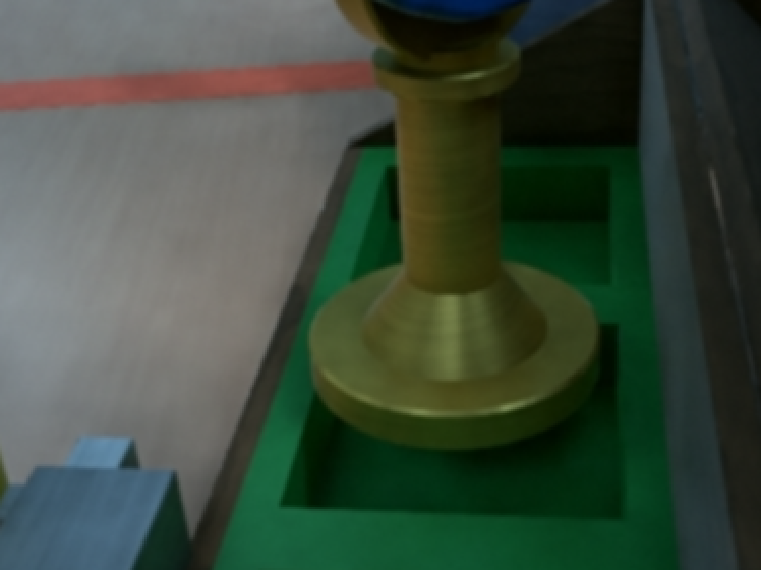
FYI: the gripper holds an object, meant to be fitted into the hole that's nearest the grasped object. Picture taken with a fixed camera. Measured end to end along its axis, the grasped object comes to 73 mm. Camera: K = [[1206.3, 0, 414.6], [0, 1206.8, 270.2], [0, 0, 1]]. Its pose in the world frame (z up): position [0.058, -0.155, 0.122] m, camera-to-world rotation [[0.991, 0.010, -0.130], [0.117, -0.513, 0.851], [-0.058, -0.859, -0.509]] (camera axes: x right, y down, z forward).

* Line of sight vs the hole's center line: 53 deg
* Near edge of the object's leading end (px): (459, 452)
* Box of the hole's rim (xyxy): [276, 318, 630, 521]
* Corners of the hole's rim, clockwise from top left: (336, 318), (619, 322), (630, 521), (276, 508)
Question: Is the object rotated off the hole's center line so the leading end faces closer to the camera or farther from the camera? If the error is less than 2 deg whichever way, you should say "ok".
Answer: ok
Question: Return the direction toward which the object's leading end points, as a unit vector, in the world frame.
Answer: [-0.01, -0.01, -1.00]
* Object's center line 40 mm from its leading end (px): (446, 93)
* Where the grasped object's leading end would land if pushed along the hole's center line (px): (456, 383)
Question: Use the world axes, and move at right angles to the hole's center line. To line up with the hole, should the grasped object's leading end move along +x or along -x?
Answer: +x
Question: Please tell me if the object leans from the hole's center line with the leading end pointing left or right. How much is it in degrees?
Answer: Left, 1 deg
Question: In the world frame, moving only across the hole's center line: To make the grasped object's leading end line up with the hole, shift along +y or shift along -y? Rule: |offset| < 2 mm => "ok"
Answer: -y
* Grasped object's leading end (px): (455, 362)
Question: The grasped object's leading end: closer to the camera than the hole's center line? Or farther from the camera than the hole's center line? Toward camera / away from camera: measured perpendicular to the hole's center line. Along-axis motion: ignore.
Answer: Farther
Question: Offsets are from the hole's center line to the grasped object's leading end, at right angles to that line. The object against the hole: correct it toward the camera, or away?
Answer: toward the camera
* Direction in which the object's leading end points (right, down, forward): [0.04, 0.87, 0.50]
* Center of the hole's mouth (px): (464, 406)
